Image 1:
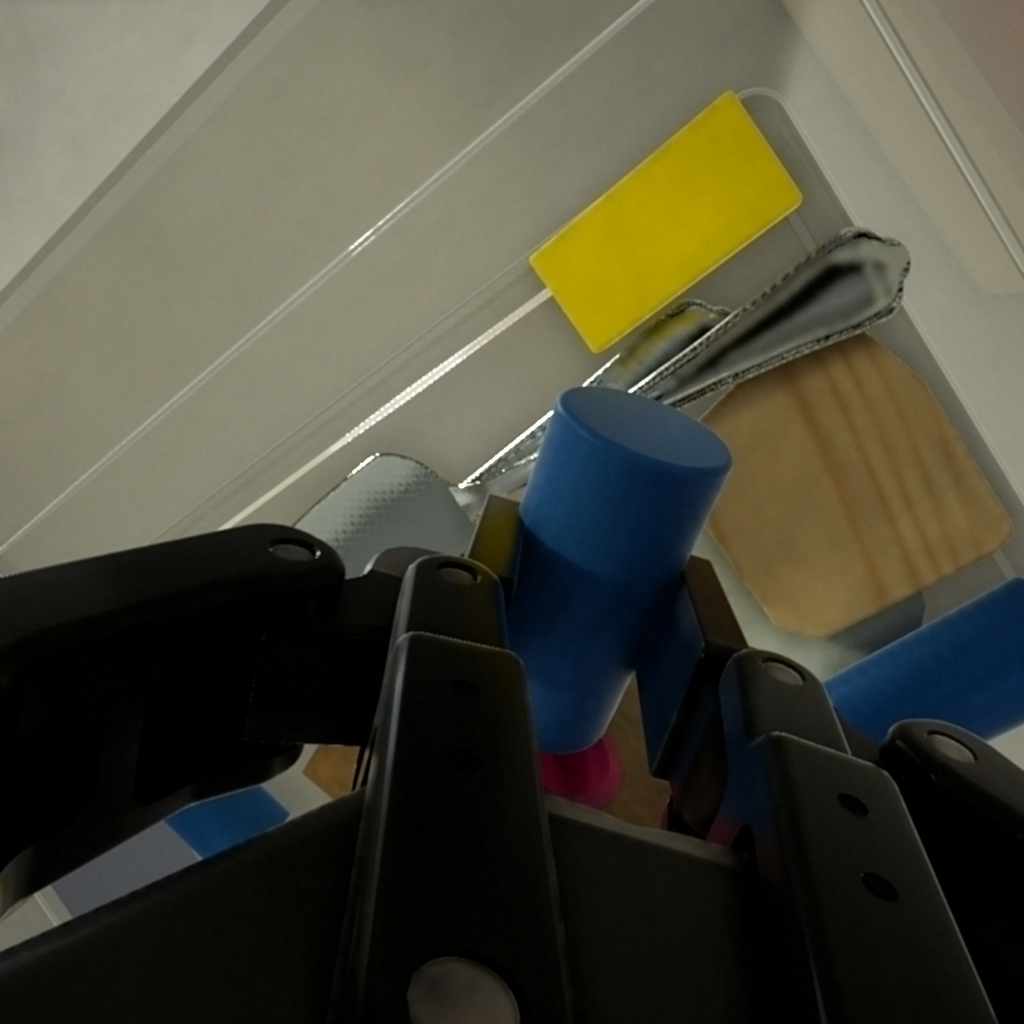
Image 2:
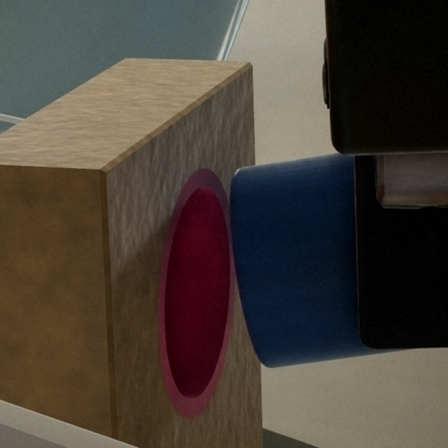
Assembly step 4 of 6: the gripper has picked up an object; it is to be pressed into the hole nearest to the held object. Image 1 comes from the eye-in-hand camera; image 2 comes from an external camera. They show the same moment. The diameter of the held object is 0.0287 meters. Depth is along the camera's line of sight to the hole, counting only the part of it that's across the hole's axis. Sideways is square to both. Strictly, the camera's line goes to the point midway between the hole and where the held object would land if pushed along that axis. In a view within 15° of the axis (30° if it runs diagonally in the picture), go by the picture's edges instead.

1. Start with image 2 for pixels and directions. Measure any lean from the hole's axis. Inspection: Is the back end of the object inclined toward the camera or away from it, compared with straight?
The back end is inclined 7.4° away from the camera.

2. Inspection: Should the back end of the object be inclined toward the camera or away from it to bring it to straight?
The back end should be inclined 7.4° toward the camera.

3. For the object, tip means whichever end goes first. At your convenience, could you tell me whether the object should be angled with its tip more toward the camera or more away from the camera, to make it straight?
Away

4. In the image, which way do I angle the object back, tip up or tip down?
Tip up

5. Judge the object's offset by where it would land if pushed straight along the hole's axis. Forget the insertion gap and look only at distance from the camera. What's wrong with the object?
Too far from the camera.

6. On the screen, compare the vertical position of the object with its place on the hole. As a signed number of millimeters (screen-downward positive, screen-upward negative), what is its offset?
-3.9 mm

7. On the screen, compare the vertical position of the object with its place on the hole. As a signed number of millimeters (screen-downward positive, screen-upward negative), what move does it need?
+3.9 mm
